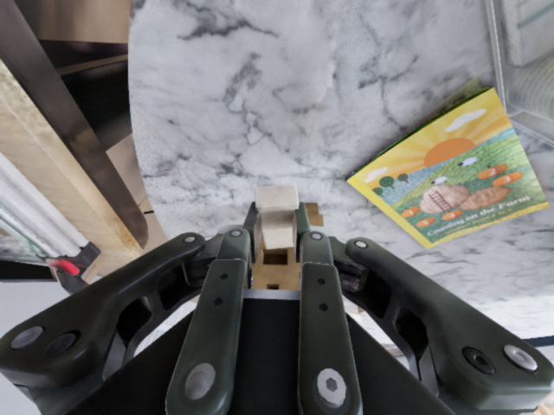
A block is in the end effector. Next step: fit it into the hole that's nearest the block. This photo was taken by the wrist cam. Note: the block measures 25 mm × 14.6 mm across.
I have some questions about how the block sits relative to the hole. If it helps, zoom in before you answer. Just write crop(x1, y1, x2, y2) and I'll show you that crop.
crop(210, 190, 330, 310)
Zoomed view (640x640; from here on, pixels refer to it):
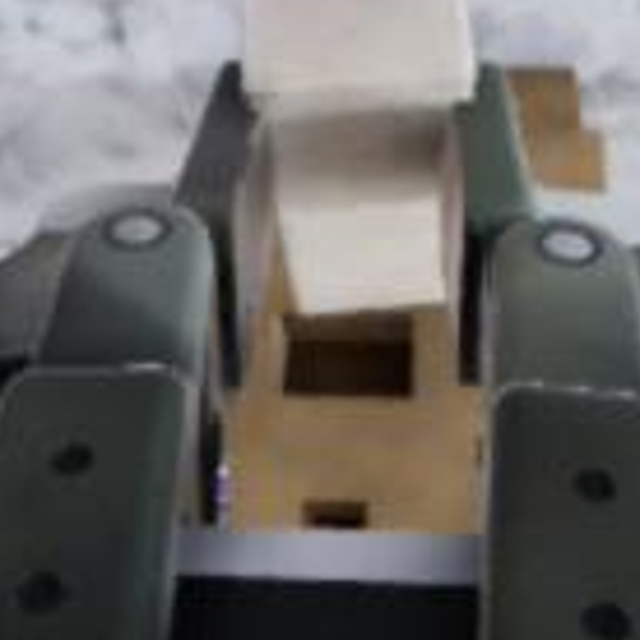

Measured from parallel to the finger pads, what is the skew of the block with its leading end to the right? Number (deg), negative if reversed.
1.8

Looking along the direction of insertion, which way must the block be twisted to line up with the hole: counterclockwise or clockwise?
clockwise

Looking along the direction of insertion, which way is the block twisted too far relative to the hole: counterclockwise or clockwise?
counterclockwise

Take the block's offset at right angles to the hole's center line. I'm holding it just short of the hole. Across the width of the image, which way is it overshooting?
To the right.

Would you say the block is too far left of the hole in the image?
No

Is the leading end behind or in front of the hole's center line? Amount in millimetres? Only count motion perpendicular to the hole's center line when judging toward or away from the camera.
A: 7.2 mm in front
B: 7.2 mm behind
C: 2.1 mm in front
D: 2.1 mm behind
B

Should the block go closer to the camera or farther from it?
Closer

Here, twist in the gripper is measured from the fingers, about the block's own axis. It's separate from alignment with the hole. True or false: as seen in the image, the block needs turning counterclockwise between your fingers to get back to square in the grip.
False

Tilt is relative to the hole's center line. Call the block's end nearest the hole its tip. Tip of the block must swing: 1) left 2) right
2

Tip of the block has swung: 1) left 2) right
1
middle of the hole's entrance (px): [341, 353]
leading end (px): [369, 268]
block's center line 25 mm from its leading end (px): [365, 209]
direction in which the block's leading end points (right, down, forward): [0.03, 0.49, 0.87]

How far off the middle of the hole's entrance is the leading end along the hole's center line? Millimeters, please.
Unclear at this size: about 17 to 38 mm. A closer look would help.
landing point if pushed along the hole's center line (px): [376, 307]
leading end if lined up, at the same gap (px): [331, 318]
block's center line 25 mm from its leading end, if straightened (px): [360, 210]
